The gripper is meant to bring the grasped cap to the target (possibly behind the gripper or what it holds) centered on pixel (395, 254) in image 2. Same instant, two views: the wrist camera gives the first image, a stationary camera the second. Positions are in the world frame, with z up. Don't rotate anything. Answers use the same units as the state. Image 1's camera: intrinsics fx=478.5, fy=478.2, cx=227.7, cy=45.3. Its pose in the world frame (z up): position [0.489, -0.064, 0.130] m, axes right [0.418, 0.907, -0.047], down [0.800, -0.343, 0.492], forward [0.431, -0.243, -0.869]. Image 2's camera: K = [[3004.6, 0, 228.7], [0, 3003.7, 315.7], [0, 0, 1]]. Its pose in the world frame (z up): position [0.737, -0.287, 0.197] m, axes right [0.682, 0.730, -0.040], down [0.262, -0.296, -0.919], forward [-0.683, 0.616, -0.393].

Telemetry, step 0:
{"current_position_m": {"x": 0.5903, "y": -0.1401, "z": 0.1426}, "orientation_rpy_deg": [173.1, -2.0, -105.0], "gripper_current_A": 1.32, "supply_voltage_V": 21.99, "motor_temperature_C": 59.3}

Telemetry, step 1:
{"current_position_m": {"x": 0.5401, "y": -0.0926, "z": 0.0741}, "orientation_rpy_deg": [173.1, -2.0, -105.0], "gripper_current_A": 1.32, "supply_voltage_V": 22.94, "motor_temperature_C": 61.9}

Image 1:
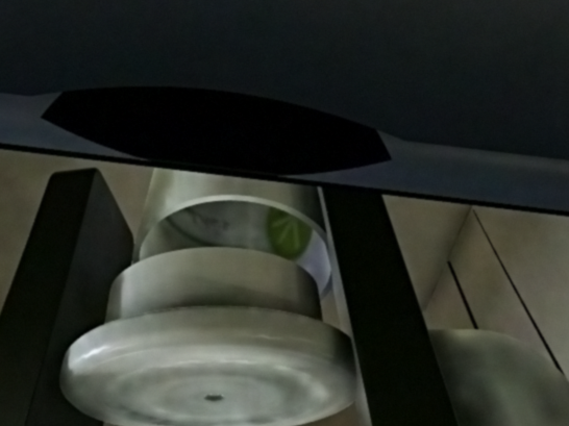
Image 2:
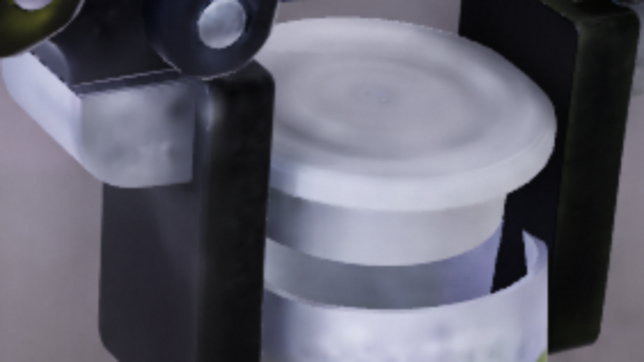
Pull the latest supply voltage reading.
22.94 V
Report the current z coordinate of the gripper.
0.0741 m
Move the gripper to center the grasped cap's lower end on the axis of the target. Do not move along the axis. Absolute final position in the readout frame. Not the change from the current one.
{"x": 0.5429, "y": -0.0912, "z": 0.0741}
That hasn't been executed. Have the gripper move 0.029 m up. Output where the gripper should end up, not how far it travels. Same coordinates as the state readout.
{"x": 0.5401, "y": -0.0926, "z": 0.1031}
